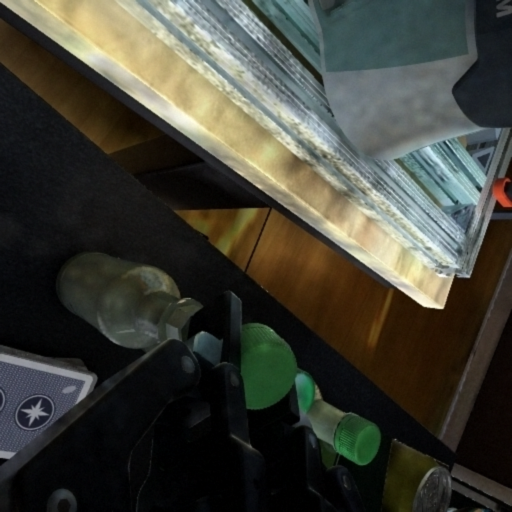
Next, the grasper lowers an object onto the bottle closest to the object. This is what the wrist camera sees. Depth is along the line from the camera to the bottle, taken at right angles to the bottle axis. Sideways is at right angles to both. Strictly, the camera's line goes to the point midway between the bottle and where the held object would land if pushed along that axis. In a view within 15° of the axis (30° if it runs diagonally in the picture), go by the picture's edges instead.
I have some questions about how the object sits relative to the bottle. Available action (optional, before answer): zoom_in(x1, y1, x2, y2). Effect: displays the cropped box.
zoom_in(170, 290, 320, 440)
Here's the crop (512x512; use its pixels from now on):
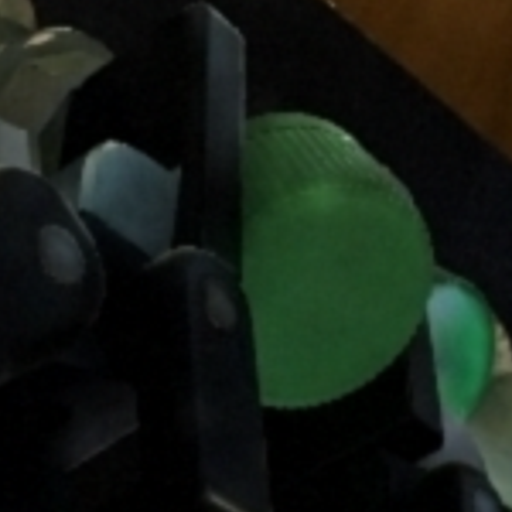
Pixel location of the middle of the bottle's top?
(98, 147)
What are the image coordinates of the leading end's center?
(266, 223)
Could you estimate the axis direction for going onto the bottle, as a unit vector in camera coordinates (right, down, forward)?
[-0.60, -0.09, 0.80]
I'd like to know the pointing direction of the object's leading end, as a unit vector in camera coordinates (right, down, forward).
[-0.37, -0.28, 0.89]
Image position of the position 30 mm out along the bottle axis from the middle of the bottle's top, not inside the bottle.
(231, 207)
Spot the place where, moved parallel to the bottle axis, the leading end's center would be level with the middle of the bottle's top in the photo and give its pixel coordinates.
(98, 146)
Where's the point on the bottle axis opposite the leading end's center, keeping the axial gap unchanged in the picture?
(266, 224)
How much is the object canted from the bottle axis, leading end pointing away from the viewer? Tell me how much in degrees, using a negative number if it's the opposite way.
8
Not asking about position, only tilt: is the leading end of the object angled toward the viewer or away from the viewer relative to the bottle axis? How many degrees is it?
away, 8°
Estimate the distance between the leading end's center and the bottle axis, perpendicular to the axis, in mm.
0.1 mm
